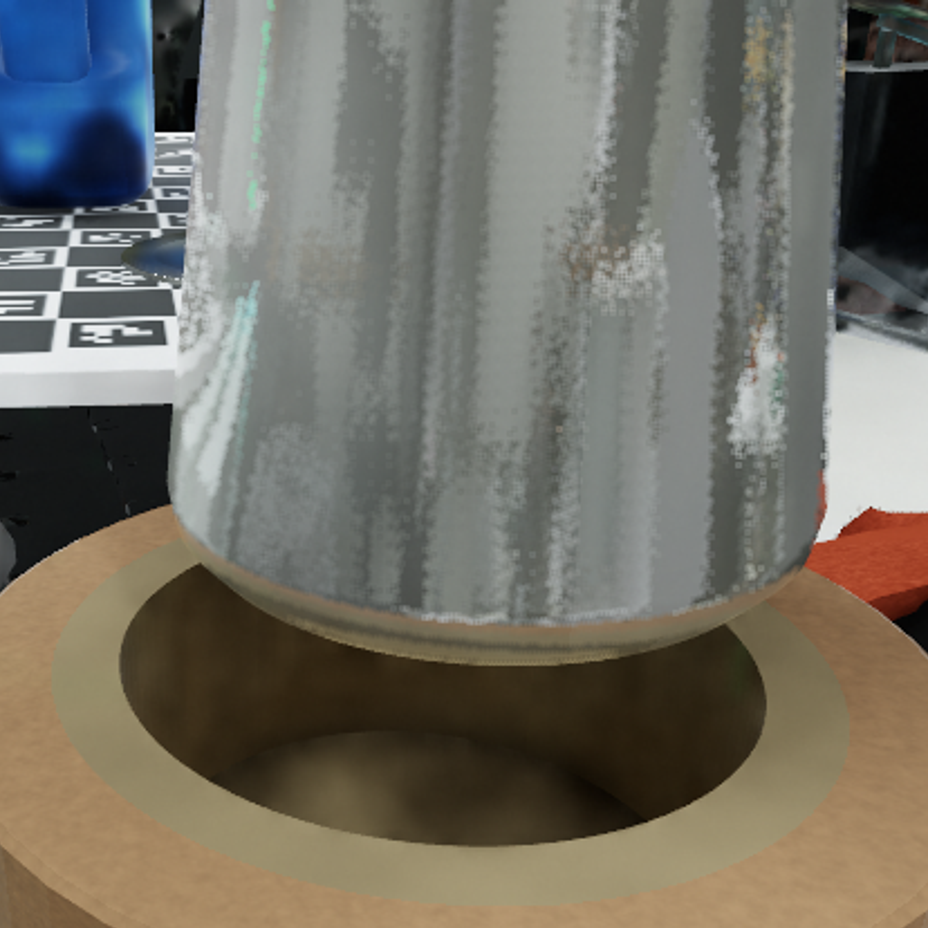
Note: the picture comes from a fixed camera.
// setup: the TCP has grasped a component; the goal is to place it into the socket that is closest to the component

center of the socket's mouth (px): [427, 647]
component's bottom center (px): [475, 529]
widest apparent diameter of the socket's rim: 646 px
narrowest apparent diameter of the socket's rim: 320 px
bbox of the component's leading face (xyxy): [199, 431, 779, 678]
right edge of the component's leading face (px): [775, 540]
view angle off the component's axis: 65 degrees
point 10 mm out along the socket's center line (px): [432, 560]
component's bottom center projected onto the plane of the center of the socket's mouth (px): [468, 622]
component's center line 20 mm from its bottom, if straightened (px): [487, 342]
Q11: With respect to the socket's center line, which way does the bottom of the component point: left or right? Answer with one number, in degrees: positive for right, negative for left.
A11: 1
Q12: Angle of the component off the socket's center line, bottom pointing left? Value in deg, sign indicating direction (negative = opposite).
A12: -1
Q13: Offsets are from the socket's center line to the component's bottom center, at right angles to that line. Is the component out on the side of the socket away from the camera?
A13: Yes
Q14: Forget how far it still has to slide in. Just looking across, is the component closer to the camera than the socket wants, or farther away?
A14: farther away
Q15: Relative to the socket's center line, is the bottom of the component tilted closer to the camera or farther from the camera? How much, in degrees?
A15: 1 degree farther
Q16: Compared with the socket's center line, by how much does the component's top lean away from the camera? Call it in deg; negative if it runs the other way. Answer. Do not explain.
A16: -1
